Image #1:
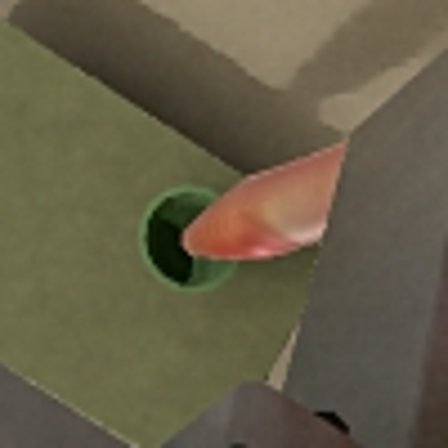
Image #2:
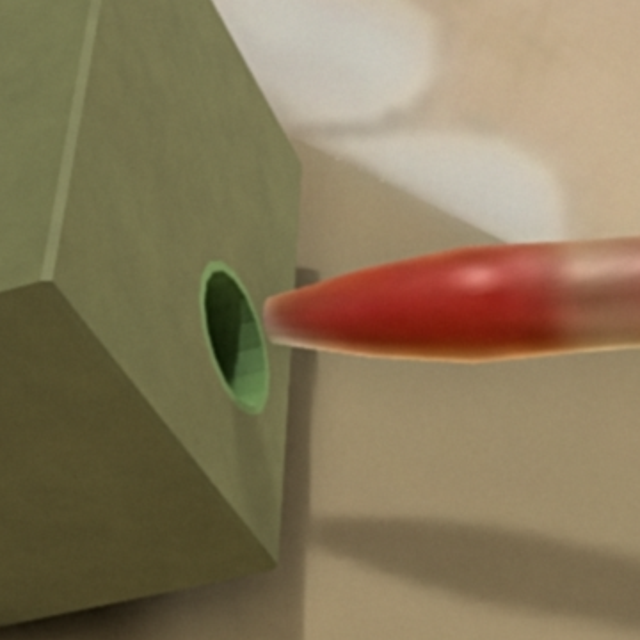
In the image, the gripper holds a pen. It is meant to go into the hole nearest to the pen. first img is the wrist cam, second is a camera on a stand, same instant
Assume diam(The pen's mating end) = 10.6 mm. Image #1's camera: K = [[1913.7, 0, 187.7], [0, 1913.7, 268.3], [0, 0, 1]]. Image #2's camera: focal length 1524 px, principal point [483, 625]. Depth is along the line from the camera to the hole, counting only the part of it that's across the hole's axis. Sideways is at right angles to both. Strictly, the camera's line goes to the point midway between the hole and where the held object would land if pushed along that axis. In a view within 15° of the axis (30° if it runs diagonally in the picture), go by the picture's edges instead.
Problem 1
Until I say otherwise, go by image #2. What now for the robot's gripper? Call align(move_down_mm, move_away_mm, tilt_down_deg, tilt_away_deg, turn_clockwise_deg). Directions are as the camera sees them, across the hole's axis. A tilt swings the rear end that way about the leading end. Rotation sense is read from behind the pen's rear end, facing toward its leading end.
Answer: align(0.8, 0.7, -9, 1, 0)
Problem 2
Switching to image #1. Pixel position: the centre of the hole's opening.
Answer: [191, 239]
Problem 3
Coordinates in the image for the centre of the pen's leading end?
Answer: [196, 240]
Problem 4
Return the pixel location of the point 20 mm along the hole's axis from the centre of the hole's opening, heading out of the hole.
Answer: [237, 216]
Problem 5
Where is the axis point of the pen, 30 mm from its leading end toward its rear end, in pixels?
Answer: [304, 201]
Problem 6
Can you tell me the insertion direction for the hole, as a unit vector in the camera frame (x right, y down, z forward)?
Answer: [-0.30, 0.13, 0.95]
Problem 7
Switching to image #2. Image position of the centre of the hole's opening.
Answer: [236, 338]
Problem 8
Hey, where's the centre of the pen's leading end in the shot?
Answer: [271, 320]
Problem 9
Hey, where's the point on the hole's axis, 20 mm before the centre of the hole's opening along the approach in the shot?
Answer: [430, 289]
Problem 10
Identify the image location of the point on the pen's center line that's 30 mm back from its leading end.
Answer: [580, 295]
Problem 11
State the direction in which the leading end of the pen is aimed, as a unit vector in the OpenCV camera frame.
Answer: [-0.97, 0.03, 0.24]
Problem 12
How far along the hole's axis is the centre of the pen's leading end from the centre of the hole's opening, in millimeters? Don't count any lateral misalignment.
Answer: 4 mm
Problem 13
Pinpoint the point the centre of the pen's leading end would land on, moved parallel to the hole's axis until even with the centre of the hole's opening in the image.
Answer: [231, 330]
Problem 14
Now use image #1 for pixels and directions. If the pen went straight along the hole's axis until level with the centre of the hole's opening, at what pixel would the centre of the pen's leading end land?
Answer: [186, 245]
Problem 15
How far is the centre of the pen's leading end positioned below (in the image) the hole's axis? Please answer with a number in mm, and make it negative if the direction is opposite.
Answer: 1
